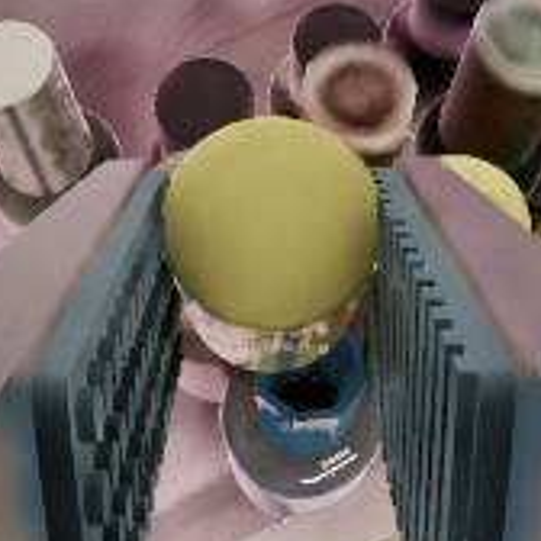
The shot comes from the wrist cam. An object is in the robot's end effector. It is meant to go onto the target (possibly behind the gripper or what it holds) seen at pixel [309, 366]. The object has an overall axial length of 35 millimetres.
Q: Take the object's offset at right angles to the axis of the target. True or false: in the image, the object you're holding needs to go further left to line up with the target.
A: False
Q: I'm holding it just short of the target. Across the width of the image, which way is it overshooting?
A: To the left.
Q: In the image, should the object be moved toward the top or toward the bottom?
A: Bottom
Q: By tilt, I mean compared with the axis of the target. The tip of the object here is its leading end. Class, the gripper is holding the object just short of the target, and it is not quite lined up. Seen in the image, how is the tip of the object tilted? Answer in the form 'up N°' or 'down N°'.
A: up 7°
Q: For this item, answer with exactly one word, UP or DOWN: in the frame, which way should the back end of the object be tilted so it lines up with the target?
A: UP
